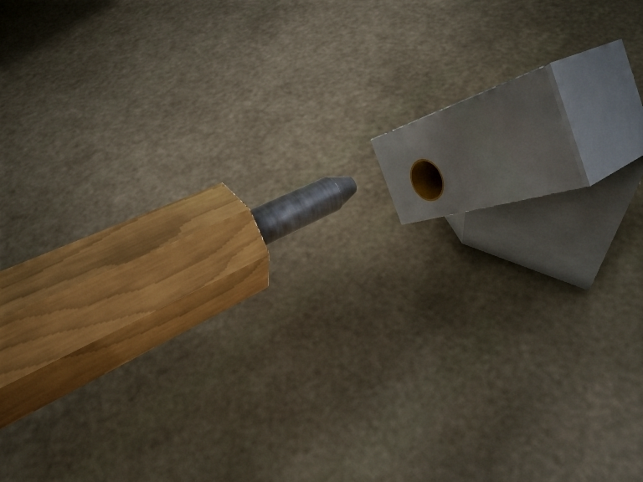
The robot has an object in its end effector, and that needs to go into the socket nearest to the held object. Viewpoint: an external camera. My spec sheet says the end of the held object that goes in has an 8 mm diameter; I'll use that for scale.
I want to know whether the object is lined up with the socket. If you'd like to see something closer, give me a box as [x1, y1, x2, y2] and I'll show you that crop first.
[260, 90, 480, 310]
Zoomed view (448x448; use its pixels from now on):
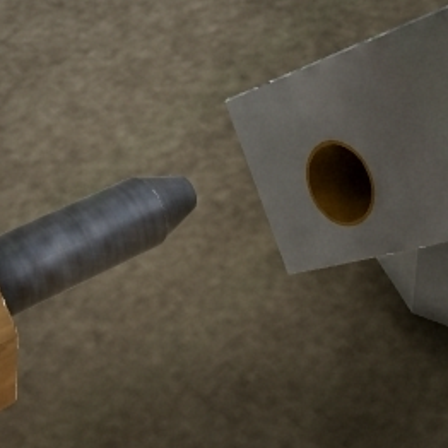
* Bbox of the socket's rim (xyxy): [309, 144, 371, 222]
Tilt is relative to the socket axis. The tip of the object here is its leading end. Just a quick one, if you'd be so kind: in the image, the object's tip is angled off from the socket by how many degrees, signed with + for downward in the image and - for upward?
-2°
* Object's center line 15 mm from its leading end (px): [78, 242]
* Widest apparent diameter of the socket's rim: 81 px
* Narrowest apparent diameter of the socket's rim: 58 px
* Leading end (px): [186, 192]
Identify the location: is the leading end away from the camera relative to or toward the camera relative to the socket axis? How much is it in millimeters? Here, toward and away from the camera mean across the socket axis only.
Toward, 2.0 mm
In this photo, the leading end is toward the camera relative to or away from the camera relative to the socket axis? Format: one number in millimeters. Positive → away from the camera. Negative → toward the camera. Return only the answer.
-2.0
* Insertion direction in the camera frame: [0.77, -0.35, 0.54]
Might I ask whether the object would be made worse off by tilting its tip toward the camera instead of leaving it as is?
Yes
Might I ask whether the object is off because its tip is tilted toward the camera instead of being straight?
Yes
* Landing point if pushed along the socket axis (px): [331, 133]
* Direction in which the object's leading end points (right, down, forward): [0.77, -0.40, 0.50]
